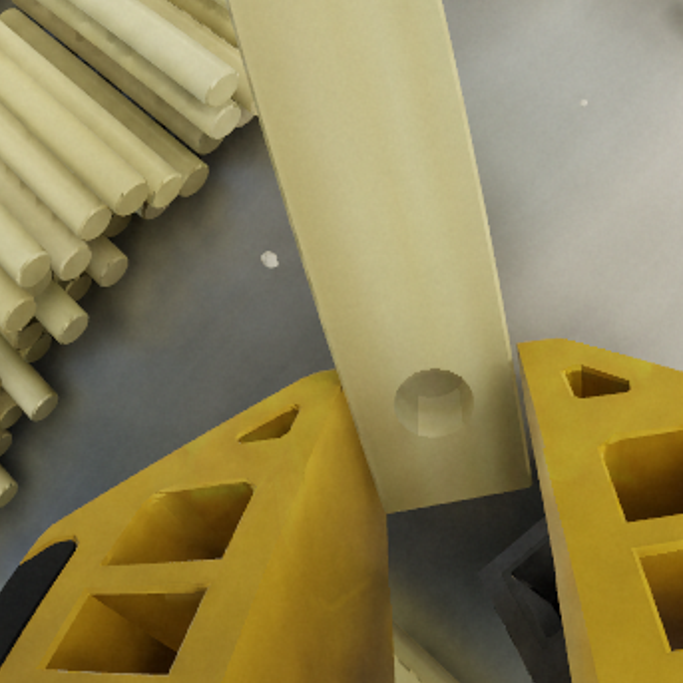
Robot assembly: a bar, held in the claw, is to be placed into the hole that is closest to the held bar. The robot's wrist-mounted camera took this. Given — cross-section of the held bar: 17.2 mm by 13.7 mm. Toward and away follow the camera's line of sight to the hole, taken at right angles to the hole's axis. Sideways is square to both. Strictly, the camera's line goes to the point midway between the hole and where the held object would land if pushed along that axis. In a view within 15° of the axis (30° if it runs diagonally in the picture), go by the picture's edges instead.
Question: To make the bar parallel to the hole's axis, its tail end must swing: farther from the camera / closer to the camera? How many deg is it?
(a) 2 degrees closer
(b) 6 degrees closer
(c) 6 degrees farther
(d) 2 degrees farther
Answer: c
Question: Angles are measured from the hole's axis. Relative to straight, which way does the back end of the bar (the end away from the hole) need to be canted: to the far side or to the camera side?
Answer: Far side
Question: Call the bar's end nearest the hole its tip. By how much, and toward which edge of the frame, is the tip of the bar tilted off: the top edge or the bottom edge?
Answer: 27° toward the bottom edge
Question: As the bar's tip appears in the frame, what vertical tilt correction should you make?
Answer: Tip tilted up
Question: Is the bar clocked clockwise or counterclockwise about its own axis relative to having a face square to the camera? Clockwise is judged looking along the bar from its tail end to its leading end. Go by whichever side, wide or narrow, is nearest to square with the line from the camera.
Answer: clockwise
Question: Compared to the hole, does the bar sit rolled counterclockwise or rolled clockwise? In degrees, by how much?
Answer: 15 degrees clockwise
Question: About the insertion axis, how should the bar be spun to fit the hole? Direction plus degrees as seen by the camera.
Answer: CCW 15°
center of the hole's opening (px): (574, 566)
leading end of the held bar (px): (455, 466)
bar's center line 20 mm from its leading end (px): (419, 318)
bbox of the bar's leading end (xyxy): [385, 421, 533, 516]
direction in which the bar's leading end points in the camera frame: [0.21, 0.81, 0.54]
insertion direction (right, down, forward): [0.62, 0.56, 0.55]
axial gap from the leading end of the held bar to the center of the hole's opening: 29 mm
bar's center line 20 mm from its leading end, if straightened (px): (340, 366)
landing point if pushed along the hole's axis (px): (570, 565)
